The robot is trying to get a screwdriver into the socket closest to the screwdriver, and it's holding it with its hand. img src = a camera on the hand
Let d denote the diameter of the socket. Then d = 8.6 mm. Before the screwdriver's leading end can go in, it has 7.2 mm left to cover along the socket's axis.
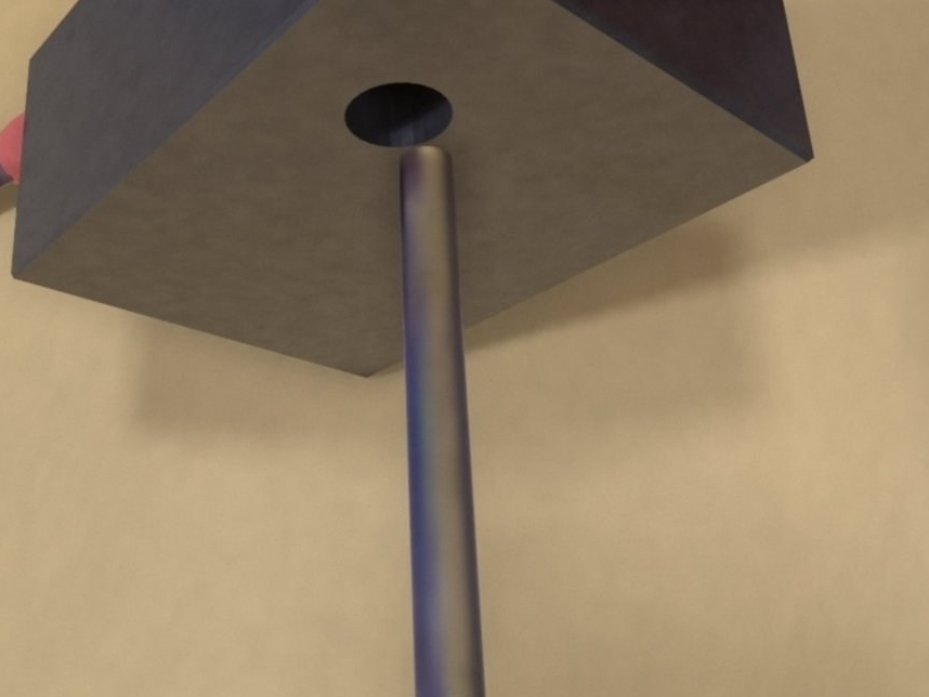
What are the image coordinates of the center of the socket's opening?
[398, 116]
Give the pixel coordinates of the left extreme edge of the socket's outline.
[344, 119]
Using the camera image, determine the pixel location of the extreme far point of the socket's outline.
[400, 147]
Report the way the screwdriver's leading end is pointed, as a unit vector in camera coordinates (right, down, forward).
[-0.03, -0.94, 0.34]
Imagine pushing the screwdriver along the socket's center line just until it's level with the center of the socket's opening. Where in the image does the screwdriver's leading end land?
[420, 80]
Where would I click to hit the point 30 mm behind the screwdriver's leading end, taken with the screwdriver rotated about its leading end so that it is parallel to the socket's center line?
[448, 563]
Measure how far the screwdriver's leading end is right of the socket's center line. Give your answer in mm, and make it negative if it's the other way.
1.8
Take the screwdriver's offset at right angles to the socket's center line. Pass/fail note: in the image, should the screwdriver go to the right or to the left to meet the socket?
To the left
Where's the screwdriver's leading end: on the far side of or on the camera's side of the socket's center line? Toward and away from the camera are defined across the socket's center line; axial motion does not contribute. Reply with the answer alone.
Camera's side
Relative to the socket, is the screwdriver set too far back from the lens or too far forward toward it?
Too far forward toward the lens, 4.4 mm.
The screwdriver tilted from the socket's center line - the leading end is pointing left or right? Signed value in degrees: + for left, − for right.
-1
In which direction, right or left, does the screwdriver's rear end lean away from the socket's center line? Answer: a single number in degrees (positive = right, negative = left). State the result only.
-1
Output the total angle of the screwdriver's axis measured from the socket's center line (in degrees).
1 degree
